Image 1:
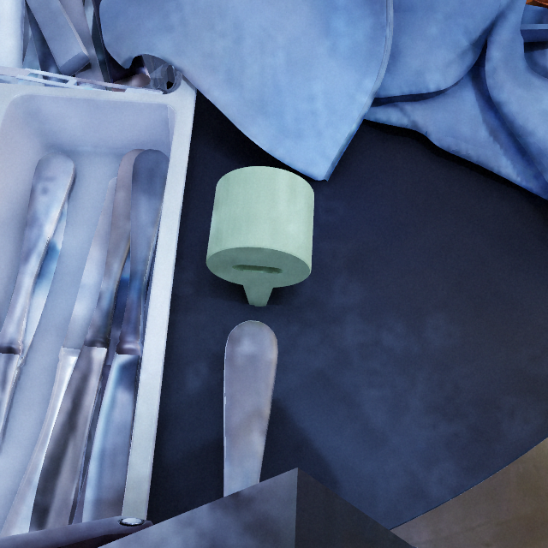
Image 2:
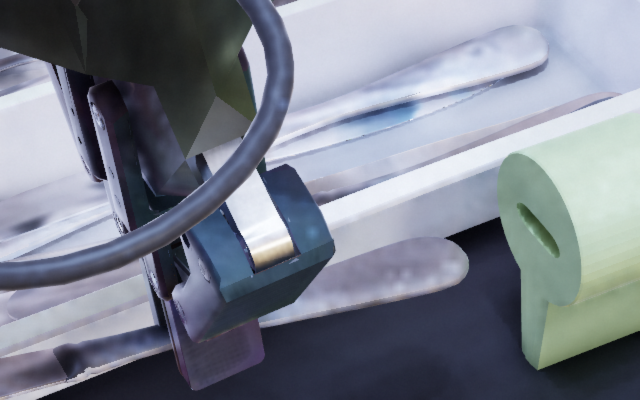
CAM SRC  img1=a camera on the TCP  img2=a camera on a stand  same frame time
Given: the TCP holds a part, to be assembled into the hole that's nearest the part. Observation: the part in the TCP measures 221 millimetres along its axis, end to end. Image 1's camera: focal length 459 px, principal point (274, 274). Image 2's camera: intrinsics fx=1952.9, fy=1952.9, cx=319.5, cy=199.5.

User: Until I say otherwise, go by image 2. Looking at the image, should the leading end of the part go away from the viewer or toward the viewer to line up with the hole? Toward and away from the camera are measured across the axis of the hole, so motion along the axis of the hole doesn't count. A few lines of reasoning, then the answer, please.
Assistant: Image 2: leading end at (463, 253), hole at (537, 230)
Image 1: leading end at (254, 321), hole at (258, 269)
Let g be the gap along the axis, d the offset away from image 2's camera, and s the offset downward in image 2
s ≈ -0.9 mm
In image 2 it looks 21.3 mm out along the axis: 0.91 g + 0.42 d = 21.3
In image 1 it looks 0.1 mm across the axis (right is positive): -0.66 d + 0.75 s = 0.1
Solving: g = 23.9 mm, d = -1.2 mm
Final answer: Away
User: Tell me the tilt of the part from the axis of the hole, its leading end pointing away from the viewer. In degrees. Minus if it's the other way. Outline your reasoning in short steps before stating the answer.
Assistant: Leading end at (463, 253)
50 mm back along its center line: (302, 298)
If it were straight, that would be at (301, 312)
The difference has a component of 4.9 px toward the viewer
At about 1.13 px/mm, that's 4.9 / 1.13 = 4.3 mm
Its tail end leans asin(4.3 / 50) = 5° that way, so its leading end points away from the viewer
Final answer: 5
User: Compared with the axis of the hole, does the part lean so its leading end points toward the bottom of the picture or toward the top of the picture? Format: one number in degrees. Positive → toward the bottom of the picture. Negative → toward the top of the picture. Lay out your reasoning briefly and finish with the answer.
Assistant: Leading end at (463, 253)
50 mm back along its center line: (302, 298)
If it were straight, that would be at (301, 312)
The difference has a component of 12.5 px toward the top of the picture
At about 3.75 px/mm, that's 12.5 / 3.75 = 3.3 mm
Its tail end leans asin(3.3 / 50) = 4° that way, so its leading end points toward the bottom of the picture
Final answer: 4
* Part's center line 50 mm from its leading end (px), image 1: (243, 448)
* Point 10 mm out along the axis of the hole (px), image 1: (256, 290)
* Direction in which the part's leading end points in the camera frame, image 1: [0.05, -0.88, 0.47]
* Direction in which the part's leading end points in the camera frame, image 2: [0.89, -0.23, 0.40]
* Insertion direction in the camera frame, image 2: [0.89, -0.31, 0.33]
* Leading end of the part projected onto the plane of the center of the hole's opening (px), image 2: (538, 226)
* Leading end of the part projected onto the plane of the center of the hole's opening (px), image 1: (258, 267)
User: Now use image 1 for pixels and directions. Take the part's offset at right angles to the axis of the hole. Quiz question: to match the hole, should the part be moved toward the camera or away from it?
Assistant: Away from it
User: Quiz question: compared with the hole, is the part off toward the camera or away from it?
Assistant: Toward it
